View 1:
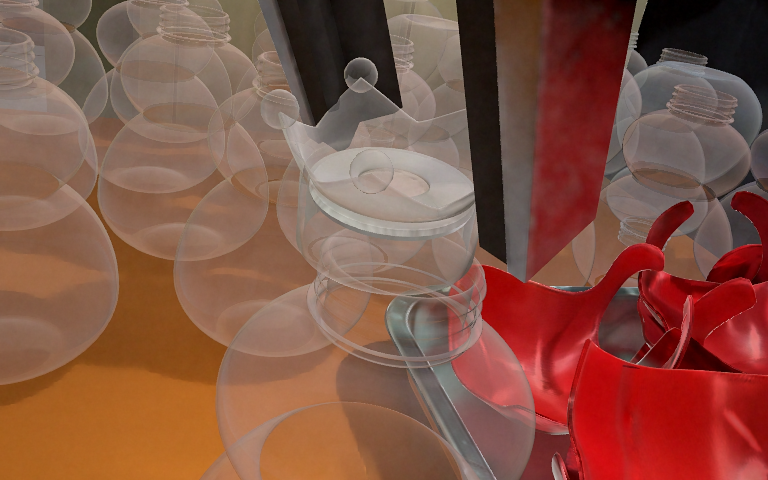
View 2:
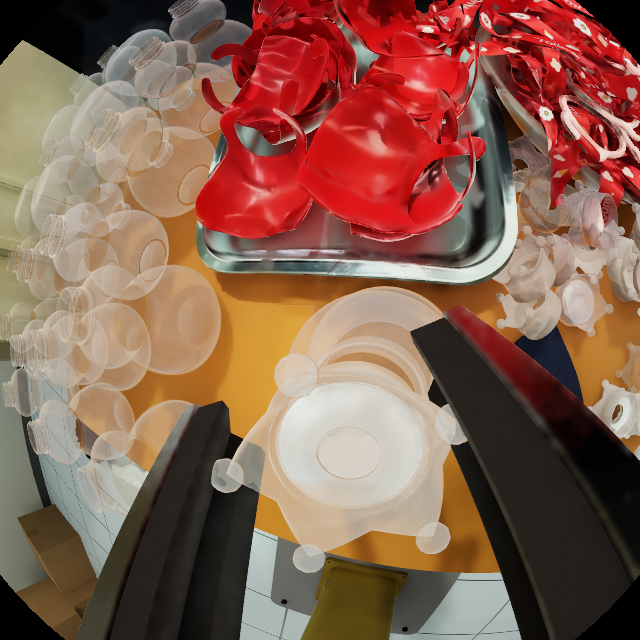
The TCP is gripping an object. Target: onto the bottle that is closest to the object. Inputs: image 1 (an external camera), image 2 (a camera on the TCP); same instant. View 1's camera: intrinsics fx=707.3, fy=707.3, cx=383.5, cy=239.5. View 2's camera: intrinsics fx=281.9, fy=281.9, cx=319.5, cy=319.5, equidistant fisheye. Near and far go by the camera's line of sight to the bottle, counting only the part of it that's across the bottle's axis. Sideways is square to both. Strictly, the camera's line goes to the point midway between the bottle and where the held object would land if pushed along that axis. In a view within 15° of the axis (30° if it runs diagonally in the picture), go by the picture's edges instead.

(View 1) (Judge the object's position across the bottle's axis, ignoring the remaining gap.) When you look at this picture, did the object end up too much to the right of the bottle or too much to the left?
left
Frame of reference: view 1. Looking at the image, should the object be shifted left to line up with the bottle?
No
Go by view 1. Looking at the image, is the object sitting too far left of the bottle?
Yes
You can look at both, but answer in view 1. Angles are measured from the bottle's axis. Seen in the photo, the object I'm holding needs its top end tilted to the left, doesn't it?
No
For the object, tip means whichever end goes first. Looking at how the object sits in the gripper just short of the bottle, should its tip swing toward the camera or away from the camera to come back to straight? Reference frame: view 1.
Its tip should swing 8° toward the camera.
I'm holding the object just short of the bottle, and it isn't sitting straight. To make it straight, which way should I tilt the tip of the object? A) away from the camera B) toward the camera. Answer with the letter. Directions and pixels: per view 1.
B
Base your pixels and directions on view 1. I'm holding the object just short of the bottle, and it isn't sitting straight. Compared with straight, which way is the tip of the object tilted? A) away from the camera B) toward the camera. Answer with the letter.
A
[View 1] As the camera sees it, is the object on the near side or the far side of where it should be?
the near side
